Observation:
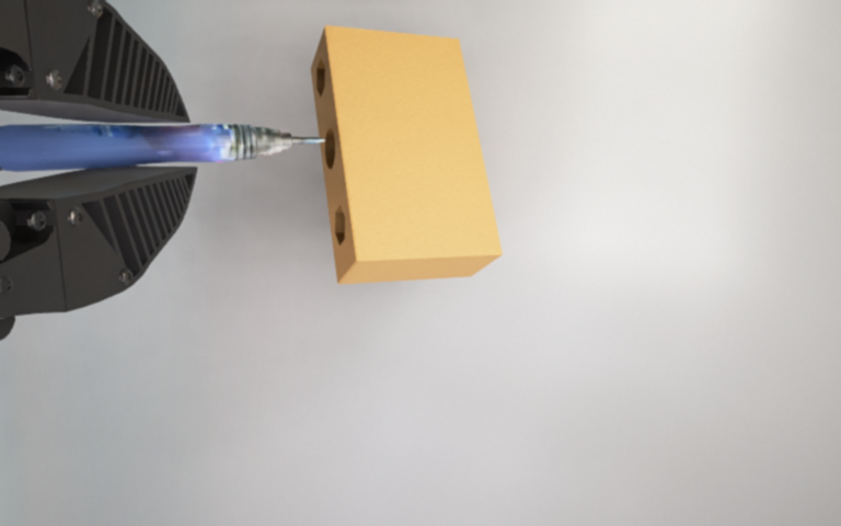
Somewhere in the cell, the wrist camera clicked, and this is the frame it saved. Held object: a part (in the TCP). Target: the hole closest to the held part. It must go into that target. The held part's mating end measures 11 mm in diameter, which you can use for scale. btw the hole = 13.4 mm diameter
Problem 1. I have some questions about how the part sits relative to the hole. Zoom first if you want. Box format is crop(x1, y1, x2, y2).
crop(180, 60, 400, 280)
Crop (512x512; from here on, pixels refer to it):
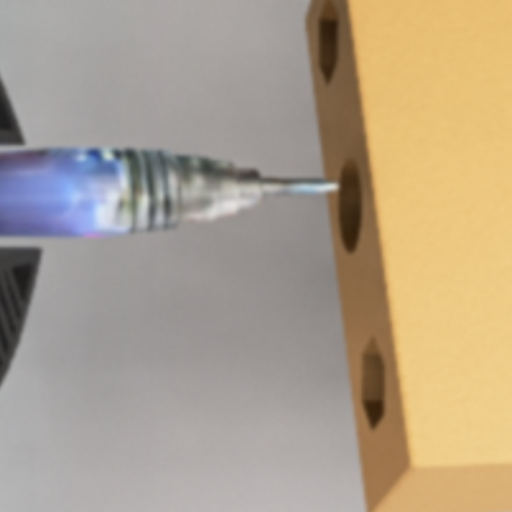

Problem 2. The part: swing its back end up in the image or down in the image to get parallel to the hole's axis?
up

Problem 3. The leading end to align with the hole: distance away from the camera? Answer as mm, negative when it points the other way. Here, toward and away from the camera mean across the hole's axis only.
7

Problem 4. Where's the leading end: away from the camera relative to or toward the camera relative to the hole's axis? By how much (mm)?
toward, 7 mm

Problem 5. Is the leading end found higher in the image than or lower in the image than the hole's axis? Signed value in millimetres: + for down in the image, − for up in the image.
-3

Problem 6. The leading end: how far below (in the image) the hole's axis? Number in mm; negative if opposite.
-3
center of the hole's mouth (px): (349, 205)
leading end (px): (338, 185)
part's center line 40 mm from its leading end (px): (27, 193)
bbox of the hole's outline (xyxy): [338, 157, 361, 253]
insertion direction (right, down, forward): [0.92, -0.04, 0.38]
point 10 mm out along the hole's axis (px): (279, 203)
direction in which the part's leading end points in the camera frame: [0.91, -0.11, 0.41]
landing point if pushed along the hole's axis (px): (362, 186)
